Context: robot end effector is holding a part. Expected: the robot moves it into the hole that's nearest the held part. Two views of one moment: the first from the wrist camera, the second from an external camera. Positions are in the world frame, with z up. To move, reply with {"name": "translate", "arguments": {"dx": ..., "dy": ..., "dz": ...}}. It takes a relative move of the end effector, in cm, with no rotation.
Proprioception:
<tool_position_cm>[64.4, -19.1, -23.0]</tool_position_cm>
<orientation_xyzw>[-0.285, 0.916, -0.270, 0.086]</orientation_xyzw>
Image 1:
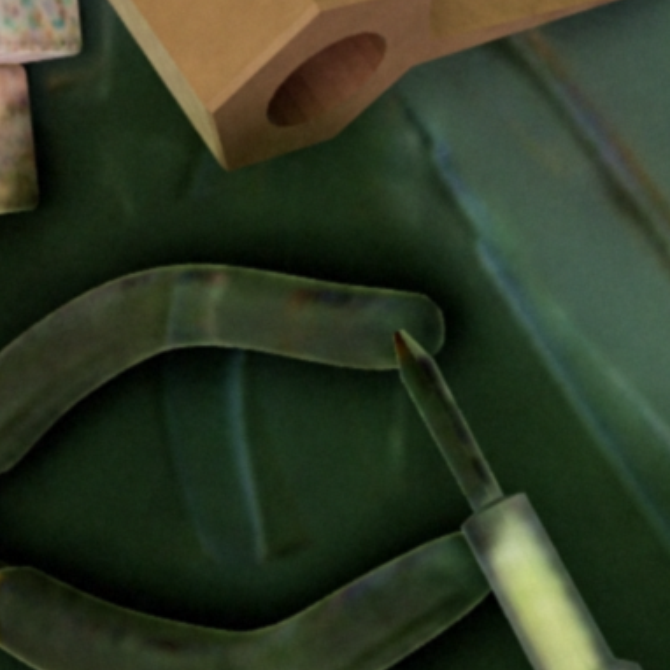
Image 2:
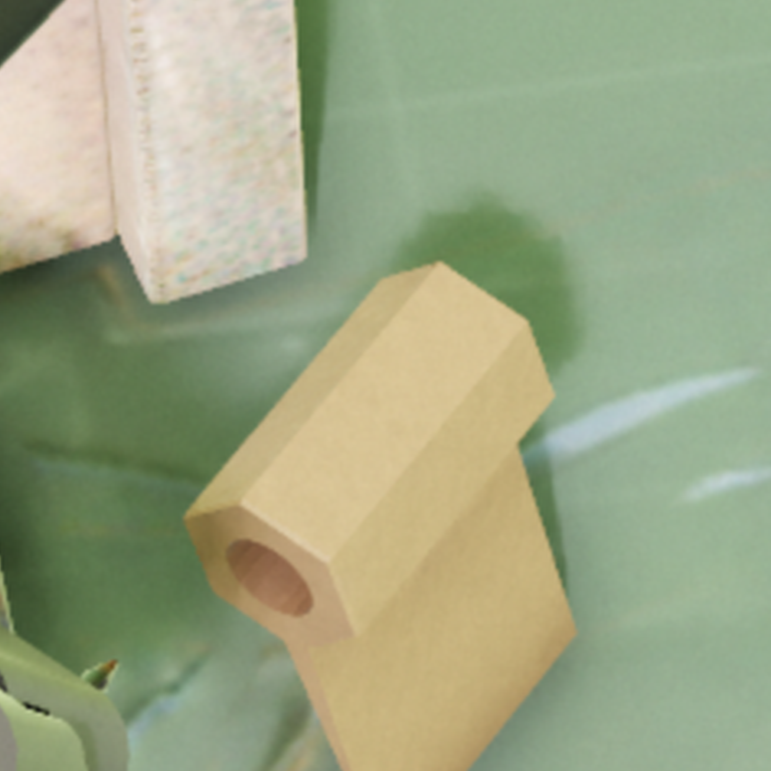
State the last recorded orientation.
[-0.285, 0.916, -0.270, 0.086]
